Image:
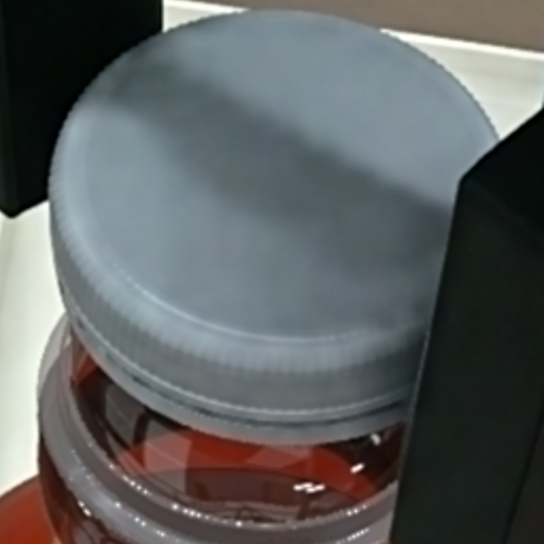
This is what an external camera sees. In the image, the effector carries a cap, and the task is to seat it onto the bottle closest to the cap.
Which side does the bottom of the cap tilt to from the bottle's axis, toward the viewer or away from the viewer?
Away
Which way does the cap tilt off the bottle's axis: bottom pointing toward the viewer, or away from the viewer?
Away
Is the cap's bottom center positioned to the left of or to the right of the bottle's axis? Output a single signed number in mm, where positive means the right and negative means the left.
+1.3
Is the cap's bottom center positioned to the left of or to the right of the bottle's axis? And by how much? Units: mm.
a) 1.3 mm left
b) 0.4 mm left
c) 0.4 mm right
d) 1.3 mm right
d
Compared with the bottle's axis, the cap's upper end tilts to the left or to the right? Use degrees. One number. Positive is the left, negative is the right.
+4.2
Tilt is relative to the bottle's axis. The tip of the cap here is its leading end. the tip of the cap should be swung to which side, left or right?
left
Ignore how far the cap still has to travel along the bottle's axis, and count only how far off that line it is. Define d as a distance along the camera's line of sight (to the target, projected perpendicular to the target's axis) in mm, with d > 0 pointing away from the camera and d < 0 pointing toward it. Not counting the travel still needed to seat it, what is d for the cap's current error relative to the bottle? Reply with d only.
1.7
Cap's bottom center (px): (287, 254)
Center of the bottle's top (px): (265, 301)
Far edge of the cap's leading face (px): (307, 84)
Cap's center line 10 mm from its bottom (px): (287, 183)
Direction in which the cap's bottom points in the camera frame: [-0.16, 0.47, 0.87]
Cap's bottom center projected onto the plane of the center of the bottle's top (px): (282, 290)
